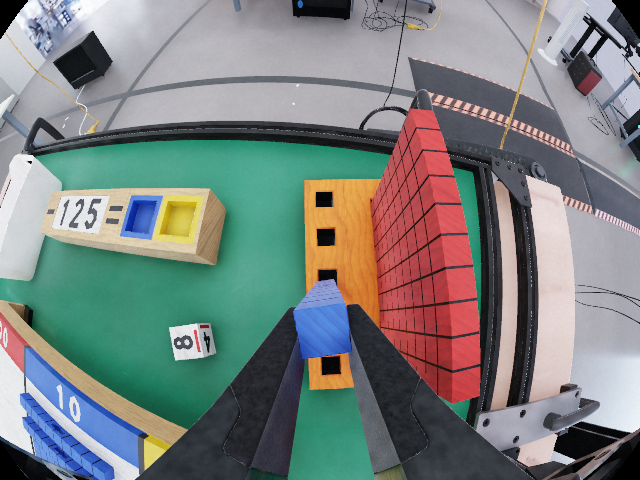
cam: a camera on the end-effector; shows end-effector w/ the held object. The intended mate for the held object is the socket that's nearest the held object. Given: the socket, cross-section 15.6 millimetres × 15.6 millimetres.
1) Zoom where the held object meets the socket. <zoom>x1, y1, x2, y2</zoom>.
<zoom>300, 260, 400, 360</zoom>
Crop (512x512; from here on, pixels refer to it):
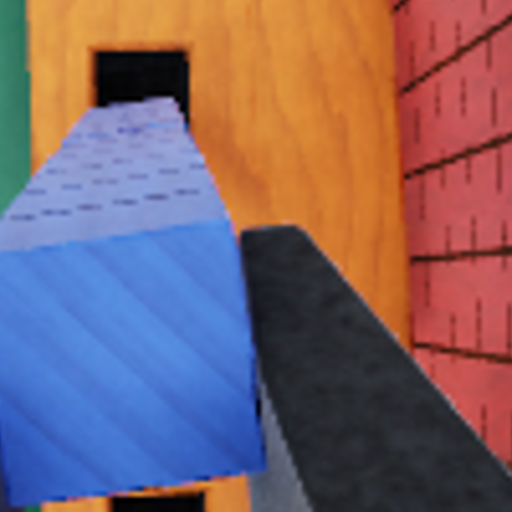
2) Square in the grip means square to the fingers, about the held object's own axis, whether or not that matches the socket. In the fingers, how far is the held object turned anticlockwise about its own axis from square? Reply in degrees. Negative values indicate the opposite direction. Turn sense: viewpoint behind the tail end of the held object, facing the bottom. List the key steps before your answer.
Across its bottom, its midline runs from [92, 154] to [181, 140]
Square in the fingers, that would run from [91, 149] to [181, 145]
So it's rolled about 6° anticlockwise
Answer: 6
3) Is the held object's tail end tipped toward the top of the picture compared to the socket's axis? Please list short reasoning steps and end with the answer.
Bottom at [136, 147]
50 mm back along its center line: [133, 182]
If it were straight, that would be at [148, 105]
The difference has a component of 76.1 px toward the bottom of the picture
At about 8.34 px/mm, that's 76.1 / 8.34 = 9.1 mm
Its tail end leans asin(9.1 / 50) = 10° that way, so its bottom points toward the top of the picture
Answer: No
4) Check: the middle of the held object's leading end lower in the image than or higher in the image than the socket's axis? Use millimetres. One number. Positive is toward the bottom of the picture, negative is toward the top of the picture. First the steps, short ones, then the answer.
Bottom at [136, 147], socket at [142, 96]
Gap along the axis ≈ 5.0 mm
Pushed straight in, it lands at [135, 150]
Its miss has a component of 54.6 px toward the bottom of the picture
Scale that way ≈ 6.18 px/mm
Offset = 54.6 / 6.18 = 8.8 mm
Answer: 8.8
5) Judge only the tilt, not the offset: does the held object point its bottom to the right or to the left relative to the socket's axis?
Right
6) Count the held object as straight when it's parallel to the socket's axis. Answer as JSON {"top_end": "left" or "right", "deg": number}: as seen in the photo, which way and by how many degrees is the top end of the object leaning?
{"top_end": "left", "deg": 2}
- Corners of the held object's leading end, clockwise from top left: [85, 110], [173, 96], [188, 184], [99, 198]
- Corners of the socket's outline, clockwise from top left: [90, 47], [191, 44], [195, 144], [93, 148]
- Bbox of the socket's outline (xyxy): [90, 44, 195, 148]
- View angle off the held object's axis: 5 degrees
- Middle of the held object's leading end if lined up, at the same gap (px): [143, 91]
